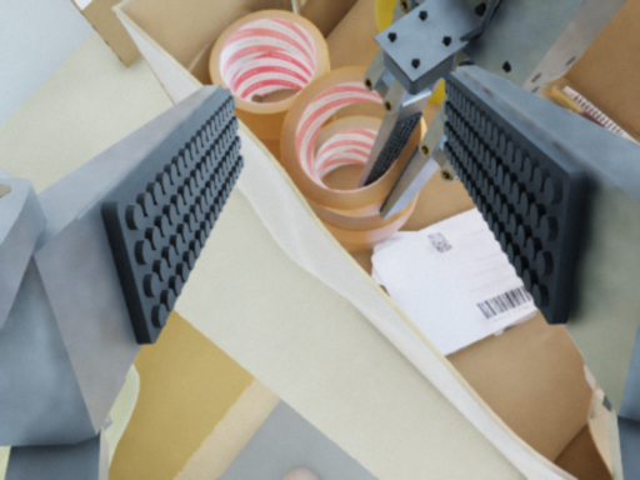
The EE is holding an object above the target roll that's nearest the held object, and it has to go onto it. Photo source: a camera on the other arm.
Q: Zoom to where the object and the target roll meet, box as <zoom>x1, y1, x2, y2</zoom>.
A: <zoom>220, 30, 450, 260</zoom>
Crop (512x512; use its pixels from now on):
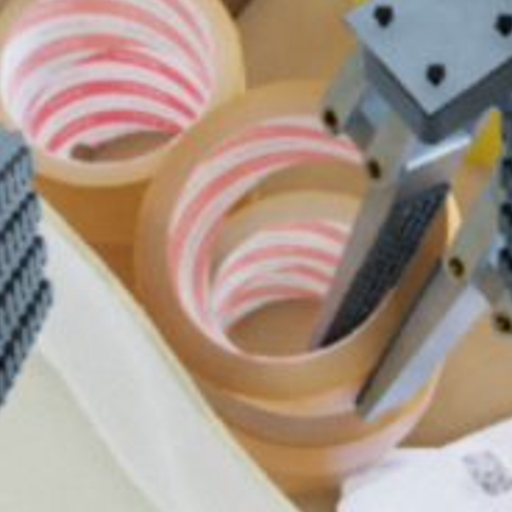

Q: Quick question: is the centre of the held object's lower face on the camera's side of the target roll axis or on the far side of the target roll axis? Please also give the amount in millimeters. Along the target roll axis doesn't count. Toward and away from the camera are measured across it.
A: 0 mm

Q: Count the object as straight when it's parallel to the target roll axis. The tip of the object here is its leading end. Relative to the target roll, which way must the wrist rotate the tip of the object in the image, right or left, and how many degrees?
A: Left, 15 degrees

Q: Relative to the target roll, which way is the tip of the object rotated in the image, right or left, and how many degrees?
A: Right, 15 degrees

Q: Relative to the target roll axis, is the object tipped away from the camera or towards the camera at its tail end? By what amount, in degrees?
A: Towards, 10 deg

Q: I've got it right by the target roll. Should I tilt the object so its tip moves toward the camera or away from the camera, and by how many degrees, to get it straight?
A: Tip toward the camera, 10°
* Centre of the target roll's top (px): [309, 314]
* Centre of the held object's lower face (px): [313, 267]
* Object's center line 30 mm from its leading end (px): [289, 242]
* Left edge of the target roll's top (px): [169, 315]
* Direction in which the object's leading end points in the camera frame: [0.32, 0.10, 0.94]

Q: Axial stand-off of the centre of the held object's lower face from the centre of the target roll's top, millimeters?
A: Hard to tell at this size: about 13 to 58 mm. A closer look would help.
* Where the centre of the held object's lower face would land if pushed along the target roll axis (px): [313, 314]
